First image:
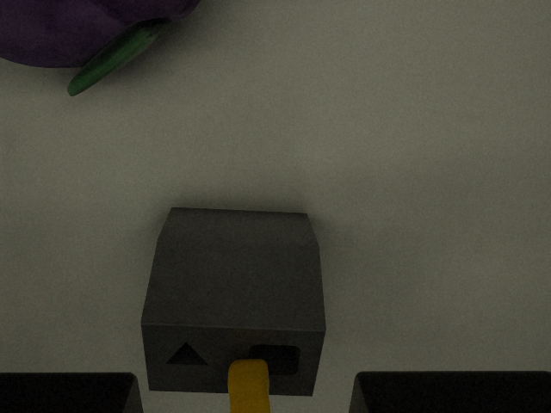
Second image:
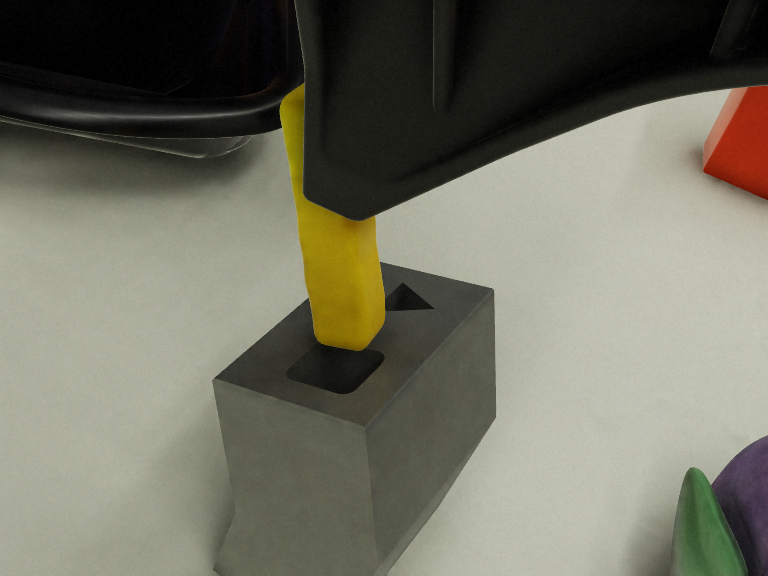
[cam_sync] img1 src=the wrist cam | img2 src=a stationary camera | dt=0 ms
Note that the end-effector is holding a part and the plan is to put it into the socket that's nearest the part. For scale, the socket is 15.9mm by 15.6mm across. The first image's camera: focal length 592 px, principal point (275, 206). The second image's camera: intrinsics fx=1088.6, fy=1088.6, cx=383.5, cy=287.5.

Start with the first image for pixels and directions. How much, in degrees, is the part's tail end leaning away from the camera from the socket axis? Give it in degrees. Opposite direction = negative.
1

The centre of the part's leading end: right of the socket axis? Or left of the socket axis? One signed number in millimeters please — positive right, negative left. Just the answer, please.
-7.2

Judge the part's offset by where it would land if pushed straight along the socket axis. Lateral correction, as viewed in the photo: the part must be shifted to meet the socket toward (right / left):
Right

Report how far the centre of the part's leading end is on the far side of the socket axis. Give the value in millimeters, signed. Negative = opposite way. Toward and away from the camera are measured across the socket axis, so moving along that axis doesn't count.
0.4

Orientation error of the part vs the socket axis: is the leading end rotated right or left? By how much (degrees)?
Left, 1°

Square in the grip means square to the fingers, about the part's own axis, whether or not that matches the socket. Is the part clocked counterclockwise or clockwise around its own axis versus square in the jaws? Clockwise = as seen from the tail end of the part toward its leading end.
Counterclockwise

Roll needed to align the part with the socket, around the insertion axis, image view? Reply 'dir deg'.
cw 7

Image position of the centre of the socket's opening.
(273, 360)

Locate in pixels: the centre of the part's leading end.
(250, 366)

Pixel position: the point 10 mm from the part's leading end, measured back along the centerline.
(249, 396)

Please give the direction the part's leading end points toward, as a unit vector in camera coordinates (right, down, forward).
[-0.02, -0.67, 0.74]

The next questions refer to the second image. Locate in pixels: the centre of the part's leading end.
(351, 337)

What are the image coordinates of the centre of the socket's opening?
(335, 365)

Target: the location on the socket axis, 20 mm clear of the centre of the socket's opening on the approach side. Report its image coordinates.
(326, 278)

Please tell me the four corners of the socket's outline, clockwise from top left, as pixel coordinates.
(280, 376), (324, 336), (390, 354), (348, 397)

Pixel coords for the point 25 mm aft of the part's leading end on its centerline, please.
(337, 228)

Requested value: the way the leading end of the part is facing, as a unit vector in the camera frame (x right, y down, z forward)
[0.08, 0.85, 0.52]

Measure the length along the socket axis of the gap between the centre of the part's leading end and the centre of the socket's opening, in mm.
1.9 mm

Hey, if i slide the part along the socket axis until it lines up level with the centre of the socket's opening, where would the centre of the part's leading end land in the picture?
(351, 345)

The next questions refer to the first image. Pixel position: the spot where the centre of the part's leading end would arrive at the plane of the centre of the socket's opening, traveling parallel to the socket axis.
(250, 361)
